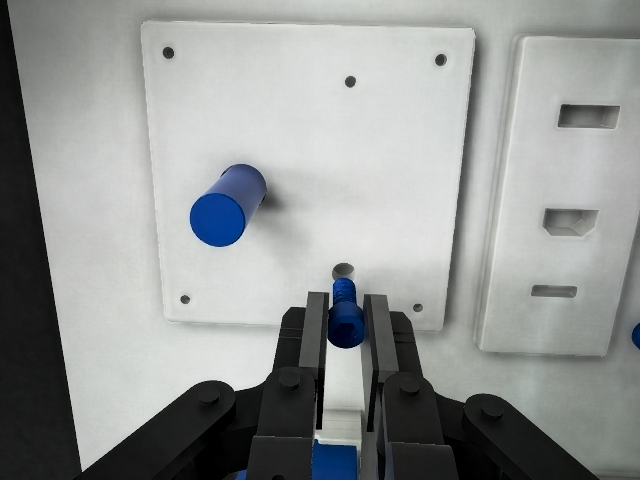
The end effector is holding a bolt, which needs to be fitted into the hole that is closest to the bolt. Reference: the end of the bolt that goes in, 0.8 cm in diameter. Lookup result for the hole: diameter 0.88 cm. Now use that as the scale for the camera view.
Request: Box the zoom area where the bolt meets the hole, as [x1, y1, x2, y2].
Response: [280, 240, 400, 360]
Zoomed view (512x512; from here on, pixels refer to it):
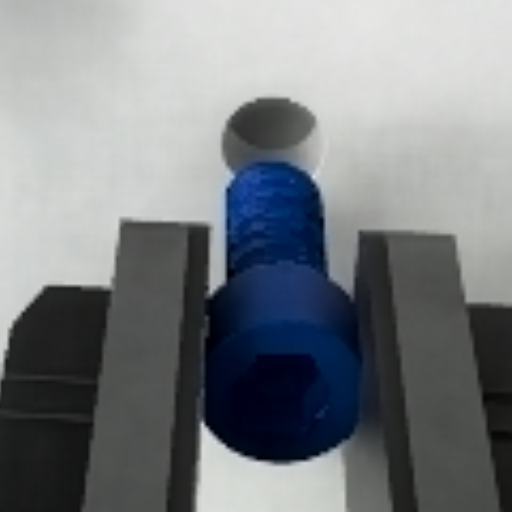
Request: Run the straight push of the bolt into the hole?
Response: No. Tilt the bolt's back end 5° nearer to the camera, pivoting on its leading end. Then push it straight in.
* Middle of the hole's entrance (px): (273, 145)
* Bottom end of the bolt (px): (273, 200)
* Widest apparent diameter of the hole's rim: 101 px
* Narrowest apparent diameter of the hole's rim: 92 px
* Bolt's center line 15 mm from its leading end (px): (277, 296)
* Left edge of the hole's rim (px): (222, 145)
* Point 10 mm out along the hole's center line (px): (274, 190)
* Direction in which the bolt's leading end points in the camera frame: [0.02, -0.41, 0.91]
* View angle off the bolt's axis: 30°
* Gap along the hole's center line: 12.0 mm
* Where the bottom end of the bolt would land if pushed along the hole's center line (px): (272, 144)
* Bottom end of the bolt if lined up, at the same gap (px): (274, 200)
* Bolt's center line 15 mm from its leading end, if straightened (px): (274, 280)
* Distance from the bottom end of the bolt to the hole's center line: 0.1 mm
